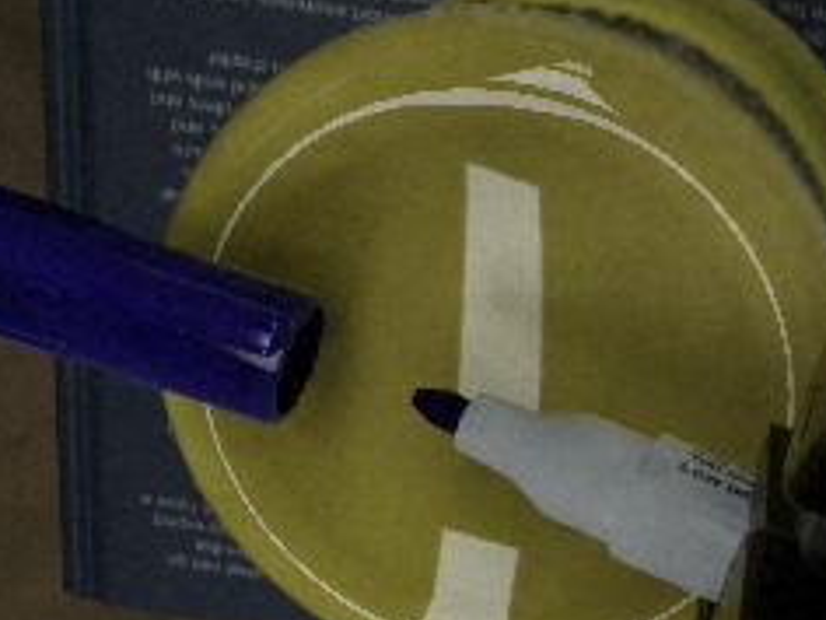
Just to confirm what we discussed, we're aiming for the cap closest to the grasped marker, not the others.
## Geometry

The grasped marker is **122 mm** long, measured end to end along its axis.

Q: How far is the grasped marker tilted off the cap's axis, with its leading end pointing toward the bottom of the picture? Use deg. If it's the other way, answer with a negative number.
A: -5
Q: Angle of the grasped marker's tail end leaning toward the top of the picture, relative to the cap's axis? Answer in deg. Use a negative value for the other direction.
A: -5
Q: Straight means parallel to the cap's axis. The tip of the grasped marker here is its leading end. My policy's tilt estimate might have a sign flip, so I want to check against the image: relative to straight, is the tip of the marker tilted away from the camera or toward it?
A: The tip is tilted away from the camera.
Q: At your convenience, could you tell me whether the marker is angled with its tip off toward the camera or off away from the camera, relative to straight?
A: Away
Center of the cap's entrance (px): [299, 361]
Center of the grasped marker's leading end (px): [412, 395]
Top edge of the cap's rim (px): [319, 307]
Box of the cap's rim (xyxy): [275, 306, 323, 416]
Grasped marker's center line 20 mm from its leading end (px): [570, 464]
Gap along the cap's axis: 13.2 mm
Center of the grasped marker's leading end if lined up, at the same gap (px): [412, 399]
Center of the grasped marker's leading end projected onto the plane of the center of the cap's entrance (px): [297, 357]
